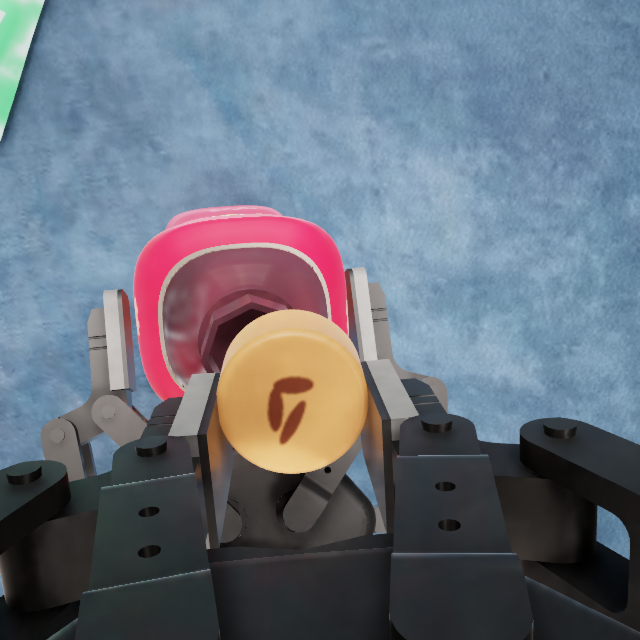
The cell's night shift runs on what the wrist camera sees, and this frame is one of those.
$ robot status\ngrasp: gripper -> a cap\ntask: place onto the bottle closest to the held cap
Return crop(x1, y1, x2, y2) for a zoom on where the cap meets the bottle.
crop(100, 190, 400, 490)
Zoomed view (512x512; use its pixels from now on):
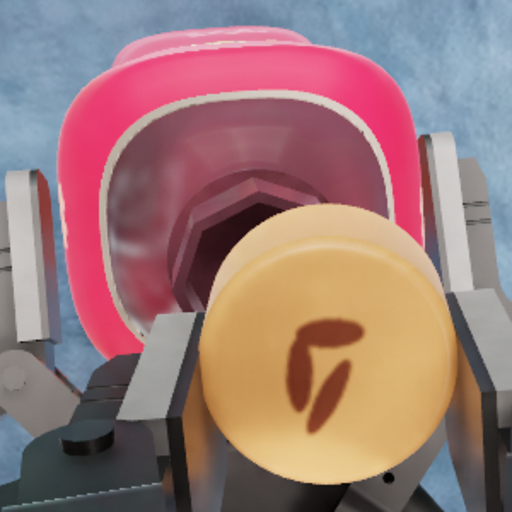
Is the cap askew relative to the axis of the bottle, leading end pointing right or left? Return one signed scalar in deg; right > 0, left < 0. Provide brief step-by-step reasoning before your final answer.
Leading end at x=327, y=319
10 mm back along its center line: x=328, y=344
If it were straight, that would be at x=337, y=340
The difference has a component of 8.8 px left
At about 8.32 px/mm, that's 8.8 / 8.32 = 1.1 mm
Its tail end leans asin(1.1 / 10) = 6° that way, so its leading end points right
Answer: 6
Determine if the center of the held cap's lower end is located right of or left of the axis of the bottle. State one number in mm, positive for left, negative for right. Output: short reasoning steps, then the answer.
Leading end at x=327, y=319, bottle at x=265, y=282
Gap along the axis ≈ 11.6 mm
Pushed straight on, it lands at x=318, y=299
Its miss has a component of 52.4 px right
Scale that way ≈ 7.37 px/mm
Offset = 52.4 / 7.37 = 7.1 mm
Answer: -7.1
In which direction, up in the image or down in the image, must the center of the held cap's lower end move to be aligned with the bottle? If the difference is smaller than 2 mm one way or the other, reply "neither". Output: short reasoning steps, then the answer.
Leading end at x=327, y=319, bottle at x=265, y=282
Gap along the axis ≈ 11.6 mm
Pushed straight on, it lands at x=318, y=299
Its miss has a component of 17.9 px down in the image
Scale that way ≈ 7.2 px/mm
Offset = 17.9 / 7.2 = 2.5 mm
Answer: up
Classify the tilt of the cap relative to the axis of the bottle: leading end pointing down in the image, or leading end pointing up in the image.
up
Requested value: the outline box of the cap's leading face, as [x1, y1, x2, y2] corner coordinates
[207, 203, 446, 432]
